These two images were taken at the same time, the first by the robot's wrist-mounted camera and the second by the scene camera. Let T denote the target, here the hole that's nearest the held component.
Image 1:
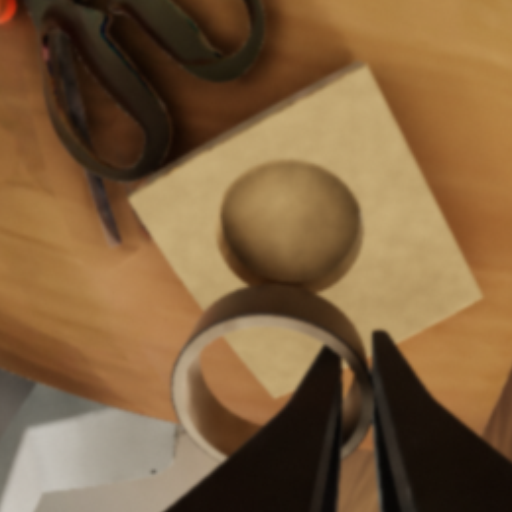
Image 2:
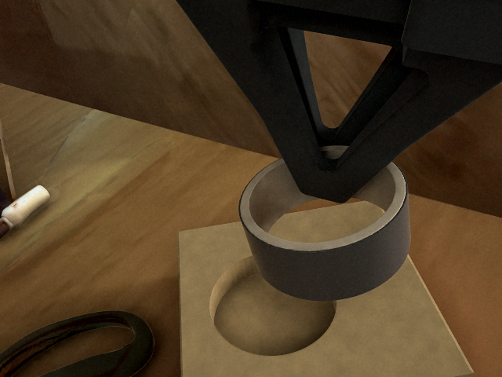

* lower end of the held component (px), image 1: x=276, y=366
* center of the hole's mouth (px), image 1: x=288, y=232
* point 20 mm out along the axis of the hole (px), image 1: x=286, y=261
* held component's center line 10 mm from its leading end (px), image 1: x=273, y=386
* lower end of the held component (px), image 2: x=329, y=239
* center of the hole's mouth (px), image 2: x=272, y=298
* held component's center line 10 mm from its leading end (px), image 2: x=323, y=213
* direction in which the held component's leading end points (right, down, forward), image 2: [0.24, 0.78, 0.58]
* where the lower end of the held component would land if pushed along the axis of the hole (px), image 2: x=328, y=319
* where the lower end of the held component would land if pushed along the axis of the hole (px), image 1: x=281, y=293

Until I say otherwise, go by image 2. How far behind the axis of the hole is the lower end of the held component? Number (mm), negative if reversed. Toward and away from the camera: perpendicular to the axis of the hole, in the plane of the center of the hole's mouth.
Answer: -10

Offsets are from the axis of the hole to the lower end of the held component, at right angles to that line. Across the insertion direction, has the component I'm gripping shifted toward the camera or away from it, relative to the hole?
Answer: It has shifted toward the camera.

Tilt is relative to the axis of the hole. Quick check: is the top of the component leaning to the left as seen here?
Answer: Yes.

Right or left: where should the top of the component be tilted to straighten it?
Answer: right

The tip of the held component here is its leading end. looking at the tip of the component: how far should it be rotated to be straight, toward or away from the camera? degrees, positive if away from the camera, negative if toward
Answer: +2°

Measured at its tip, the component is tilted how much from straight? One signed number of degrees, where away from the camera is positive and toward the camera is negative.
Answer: -2°

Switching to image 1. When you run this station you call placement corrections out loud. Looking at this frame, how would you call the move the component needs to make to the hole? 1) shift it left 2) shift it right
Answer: 2
